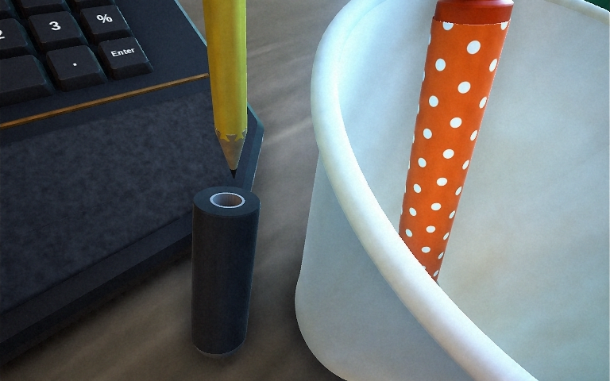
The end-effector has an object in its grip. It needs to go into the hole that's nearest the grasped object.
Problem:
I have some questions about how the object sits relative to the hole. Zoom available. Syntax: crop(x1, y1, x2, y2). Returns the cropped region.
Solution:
crop(130, 80, 300, 250)
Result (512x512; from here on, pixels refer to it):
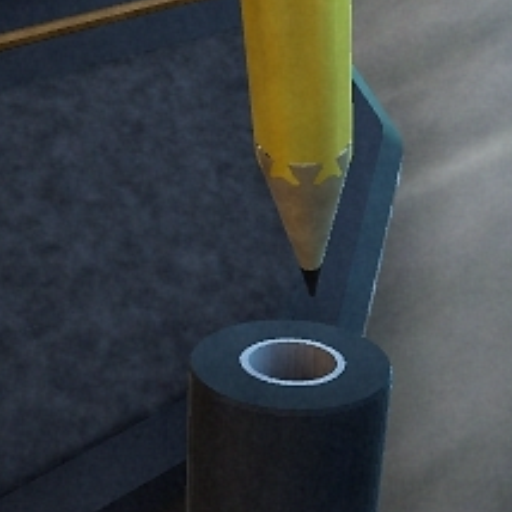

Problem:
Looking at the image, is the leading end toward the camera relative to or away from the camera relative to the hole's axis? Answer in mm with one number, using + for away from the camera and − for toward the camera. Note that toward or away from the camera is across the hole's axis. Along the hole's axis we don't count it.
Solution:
-2.2

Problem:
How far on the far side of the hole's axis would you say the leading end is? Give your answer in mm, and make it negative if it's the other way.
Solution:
-2.2

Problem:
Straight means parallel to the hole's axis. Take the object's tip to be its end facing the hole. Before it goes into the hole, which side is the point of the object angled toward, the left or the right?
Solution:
It's angled toward the right.
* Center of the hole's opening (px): (293,360)
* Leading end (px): (312,294)
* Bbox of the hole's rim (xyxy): [247, 341, 337, 381]
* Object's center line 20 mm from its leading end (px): (302,109)
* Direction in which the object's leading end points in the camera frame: [-0.11, 0.68, 0.73]
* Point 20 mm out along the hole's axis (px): (306,155)
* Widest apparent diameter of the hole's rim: 90 px
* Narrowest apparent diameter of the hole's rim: 39 px
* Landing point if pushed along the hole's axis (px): (306,372)

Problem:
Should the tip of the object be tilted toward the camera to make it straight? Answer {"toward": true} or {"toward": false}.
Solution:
{"toward": true}

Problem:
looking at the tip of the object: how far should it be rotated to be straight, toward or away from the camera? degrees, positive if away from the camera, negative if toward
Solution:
-22°
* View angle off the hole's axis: 63°
